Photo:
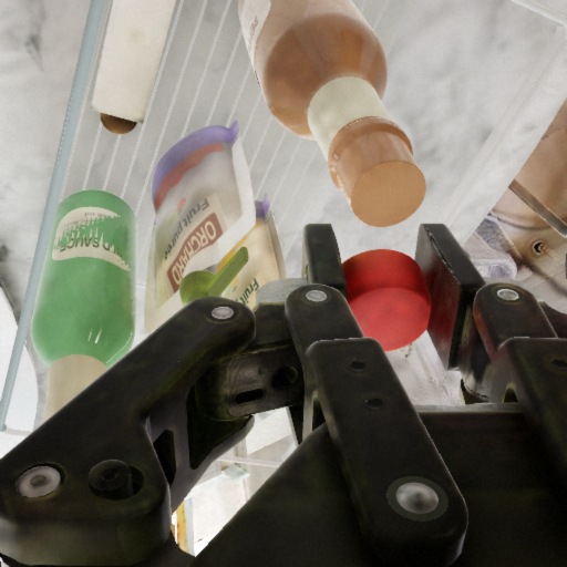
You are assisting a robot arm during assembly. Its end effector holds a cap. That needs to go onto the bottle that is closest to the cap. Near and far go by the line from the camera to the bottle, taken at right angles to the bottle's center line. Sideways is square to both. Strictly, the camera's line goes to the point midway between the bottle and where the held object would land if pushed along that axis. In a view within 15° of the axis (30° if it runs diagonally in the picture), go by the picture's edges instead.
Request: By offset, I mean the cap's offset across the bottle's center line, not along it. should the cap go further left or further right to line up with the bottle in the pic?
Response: further right
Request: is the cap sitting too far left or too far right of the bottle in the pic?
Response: too far left
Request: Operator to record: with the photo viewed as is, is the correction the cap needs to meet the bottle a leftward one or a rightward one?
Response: Rightward
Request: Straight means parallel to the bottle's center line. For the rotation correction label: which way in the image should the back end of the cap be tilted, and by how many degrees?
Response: Right, 8°
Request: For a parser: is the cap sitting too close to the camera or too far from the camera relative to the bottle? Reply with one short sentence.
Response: It is too far from the camera.
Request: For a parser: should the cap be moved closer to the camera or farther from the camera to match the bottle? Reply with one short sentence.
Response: It should be moved closer to the camera.
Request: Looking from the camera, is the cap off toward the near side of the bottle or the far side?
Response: Far side
